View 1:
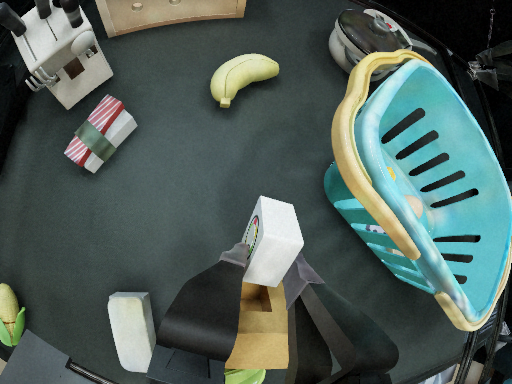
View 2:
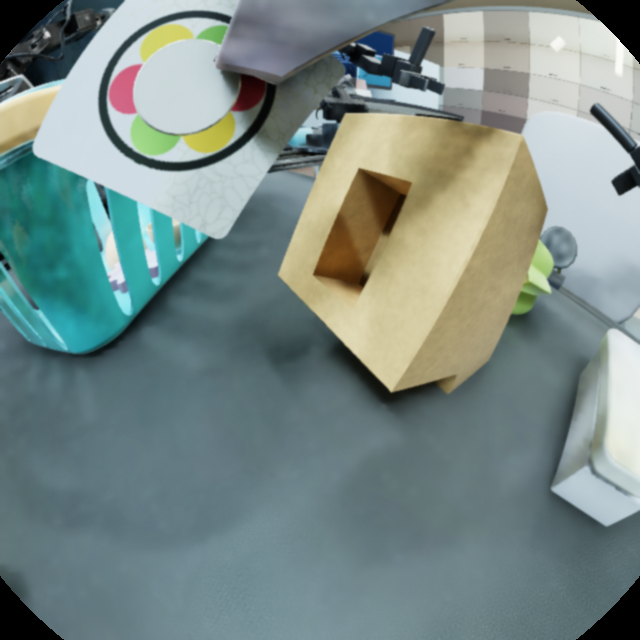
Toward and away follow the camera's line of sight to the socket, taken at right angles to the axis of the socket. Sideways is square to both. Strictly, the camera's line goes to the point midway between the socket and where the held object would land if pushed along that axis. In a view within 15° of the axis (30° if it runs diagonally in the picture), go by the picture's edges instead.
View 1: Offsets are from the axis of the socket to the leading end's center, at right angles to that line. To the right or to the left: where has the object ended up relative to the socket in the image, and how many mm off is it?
To the left, 2.6 mm

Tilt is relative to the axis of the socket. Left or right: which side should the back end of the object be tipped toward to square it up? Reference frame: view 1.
Left

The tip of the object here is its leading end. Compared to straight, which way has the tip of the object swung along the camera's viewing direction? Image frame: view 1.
Away from the camera

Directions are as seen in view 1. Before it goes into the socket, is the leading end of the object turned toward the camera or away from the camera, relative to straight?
away

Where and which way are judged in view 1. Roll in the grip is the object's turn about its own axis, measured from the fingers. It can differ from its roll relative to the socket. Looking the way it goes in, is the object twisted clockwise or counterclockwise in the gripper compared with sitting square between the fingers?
It's twisted counterclockwise in the gripper.

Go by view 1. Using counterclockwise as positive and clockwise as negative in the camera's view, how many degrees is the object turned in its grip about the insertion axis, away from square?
+5°

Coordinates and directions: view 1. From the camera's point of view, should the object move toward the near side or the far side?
Toward the far side.

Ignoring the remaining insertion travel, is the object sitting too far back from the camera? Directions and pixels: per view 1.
No.

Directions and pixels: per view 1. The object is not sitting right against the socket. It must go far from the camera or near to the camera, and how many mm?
Far from the camera, by 12.2 mm.
